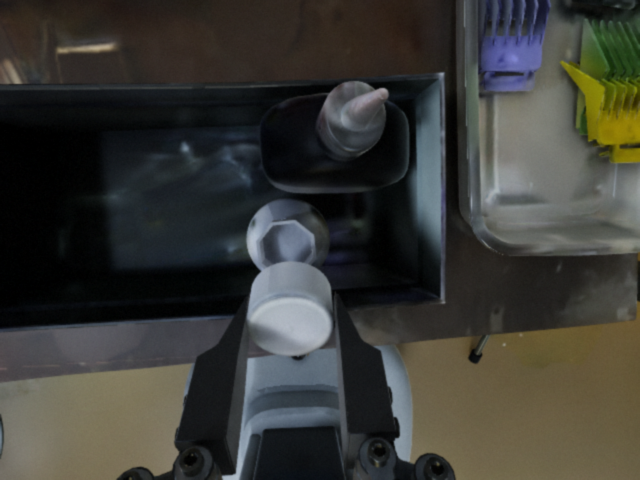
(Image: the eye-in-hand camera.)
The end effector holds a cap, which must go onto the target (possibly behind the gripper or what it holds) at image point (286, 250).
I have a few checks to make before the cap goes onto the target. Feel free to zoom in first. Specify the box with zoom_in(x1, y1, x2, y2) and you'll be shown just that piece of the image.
zoom_in(170, 180, 390, 400)
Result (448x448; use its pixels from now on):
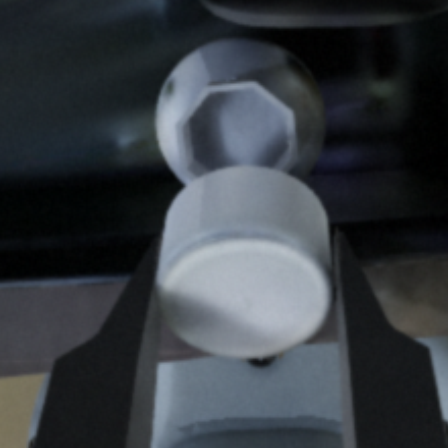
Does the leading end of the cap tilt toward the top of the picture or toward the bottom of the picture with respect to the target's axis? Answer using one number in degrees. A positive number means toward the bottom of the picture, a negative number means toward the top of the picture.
-28
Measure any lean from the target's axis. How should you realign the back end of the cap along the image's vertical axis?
Tilt it up
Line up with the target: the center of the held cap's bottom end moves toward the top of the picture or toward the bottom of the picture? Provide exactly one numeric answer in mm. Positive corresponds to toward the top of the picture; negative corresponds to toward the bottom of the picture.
+14.6
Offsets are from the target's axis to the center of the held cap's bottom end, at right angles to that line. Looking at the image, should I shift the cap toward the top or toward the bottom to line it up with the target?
Shift it toward the top of the image.
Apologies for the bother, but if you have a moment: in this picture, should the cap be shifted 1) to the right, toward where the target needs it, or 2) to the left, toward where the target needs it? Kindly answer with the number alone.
2
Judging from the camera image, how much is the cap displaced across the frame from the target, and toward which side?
2.3 mm toward the right
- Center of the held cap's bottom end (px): (248, 230)
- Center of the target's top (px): (238, 143)
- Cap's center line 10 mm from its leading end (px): (248, 266)
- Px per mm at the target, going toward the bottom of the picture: 4.6
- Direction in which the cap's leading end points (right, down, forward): [-0.06, -0.56, 0.82]
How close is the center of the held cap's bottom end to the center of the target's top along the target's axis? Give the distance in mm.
Can't tell exactly from nearly end-on: probably 11 to 29 mm. A look from the side would help.
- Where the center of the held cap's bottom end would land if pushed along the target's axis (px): (249, 209)
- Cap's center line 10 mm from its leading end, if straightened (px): (247, 244)
